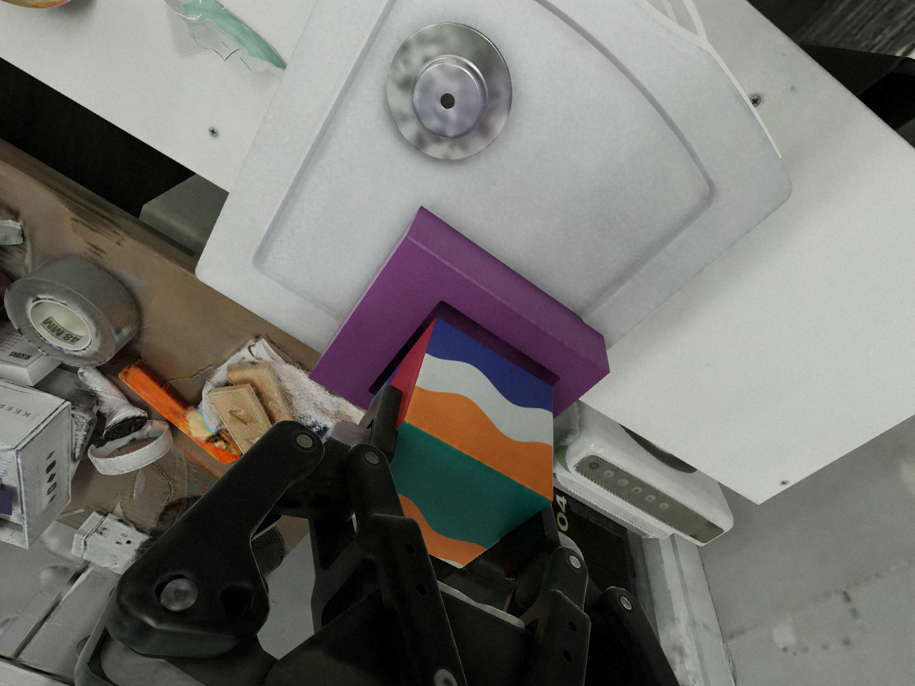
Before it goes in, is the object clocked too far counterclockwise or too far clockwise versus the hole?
counterclockwise
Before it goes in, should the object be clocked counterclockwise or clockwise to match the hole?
clockwise
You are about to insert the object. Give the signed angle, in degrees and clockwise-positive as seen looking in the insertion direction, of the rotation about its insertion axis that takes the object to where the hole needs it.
+2°
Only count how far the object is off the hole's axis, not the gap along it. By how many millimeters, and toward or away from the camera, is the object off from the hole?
3.4 mm toward the camera.
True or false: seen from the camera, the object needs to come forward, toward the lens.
False
